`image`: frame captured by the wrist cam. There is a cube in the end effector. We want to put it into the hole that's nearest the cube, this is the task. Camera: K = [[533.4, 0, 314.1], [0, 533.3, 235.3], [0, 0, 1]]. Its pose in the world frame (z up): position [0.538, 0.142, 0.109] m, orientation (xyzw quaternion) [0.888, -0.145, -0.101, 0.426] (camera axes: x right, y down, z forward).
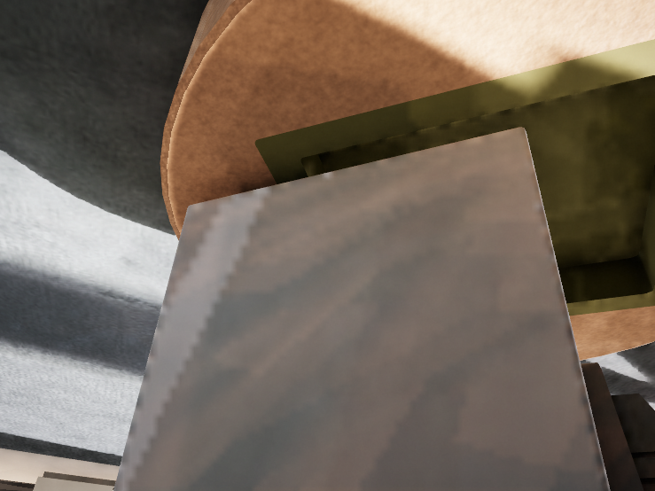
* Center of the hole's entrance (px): (497,233)
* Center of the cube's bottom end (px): (384,267)
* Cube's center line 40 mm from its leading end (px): (390,434)
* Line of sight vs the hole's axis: 53°
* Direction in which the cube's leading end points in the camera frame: [0.05, -0.78, 0.63]

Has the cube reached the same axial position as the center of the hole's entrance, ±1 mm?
No
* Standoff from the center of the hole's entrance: 0.67 cm
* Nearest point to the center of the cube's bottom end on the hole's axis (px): (501,256)
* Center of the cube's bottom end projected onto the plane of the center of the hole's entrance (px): (383,245)

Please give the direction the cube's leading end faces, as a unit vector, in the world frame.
[-0.01, -0.01, -1.00]

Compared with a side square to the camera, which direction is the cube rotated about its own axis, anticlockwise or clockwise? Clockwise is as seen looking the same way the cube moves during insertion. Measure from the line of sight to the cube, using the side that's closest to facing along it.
Anticlockwise

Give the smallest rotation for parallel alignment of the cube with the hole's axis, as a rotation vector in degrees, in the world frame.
[1, 0, 0]

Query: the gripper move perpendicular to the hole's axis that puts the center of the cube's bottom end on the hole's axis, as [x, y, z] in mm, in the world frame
[27.0, -2.9, 0.0]

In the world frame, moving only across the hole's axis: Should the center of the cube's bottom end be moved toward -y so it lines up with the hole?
Yes

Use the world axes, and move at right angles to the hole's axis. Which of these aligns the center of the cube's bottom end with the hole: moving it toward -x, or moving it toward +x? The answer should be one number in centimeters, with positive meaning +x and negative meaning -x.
2.70

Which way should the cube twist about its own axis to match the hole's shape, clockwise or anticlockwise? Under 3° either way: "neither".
neither
